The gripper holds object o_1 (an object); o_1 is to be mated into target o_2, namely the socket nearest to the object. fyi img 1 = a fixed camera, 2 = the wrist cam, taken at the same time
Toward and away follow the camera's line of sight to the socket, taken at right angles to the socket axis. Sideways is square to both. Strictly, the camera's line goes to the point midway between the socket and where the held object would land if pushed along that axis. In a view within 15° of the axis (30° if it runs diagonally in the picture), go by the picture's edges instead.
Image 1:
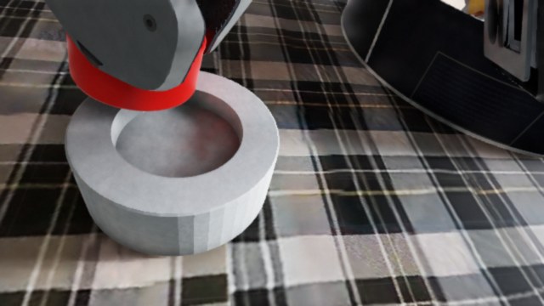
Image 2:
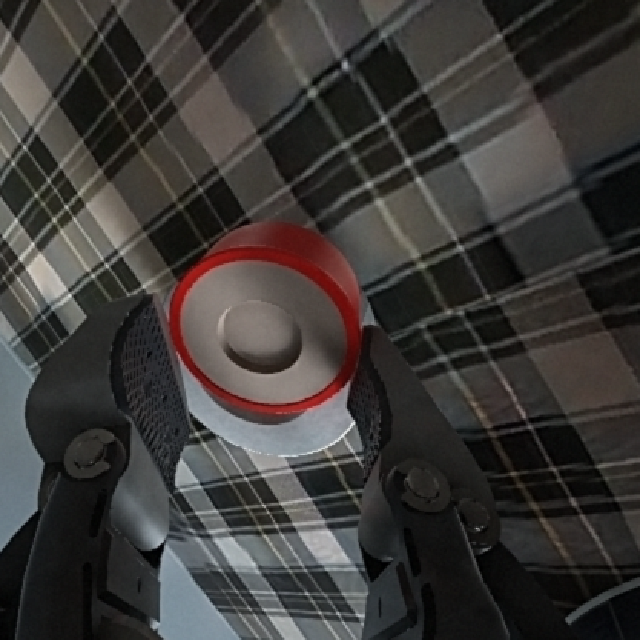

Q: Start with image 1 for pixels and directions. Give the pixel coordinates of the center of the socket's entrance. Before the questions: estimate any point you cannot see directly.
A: (180, 127)

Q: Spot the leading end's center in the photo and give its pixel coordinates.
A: (137, 76)

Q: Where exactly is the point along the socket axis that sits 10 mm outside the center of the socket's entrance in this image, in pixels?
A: (179, 109)

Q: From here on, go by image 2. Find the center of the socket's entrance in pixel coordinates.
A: (249, 367)

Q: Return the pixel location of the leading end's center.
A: (275, 298)

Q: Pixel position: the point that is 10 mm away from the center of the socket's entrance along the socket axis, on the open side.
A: (238, 381)

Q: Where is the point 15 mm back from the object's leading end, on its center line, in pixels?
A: (265, 322)

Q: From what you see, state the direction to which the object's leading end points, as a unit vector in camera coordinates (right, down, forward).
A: [0.28, -0.48, 0.83]

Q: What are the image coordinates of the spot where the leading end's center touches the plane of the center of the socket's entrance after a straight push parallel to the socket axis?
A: (279, 294)

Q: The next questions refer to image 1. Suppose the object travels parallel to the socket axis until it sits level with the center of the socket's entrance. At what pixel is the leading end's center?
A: (138, 84)

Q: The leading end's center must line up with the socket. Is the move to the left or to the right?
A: right

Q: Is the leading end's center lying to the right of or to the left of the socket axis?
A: left

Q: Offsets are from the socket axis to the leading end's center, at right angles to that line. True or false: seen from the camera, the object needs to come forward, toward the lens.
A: True

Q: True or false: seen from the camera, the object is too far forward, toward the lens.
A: False

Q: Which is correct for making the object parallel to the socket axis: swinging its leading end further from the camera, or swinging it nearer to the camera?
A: further

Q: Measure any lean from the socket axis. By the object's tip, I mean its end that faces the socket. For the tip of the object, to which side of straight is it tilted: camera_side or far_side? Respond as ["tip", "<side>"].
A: ["tip", "camera_side"]

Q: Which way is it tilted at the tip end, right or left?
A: left

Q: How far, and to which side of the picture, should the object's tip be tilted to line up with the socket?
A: 9° to the right
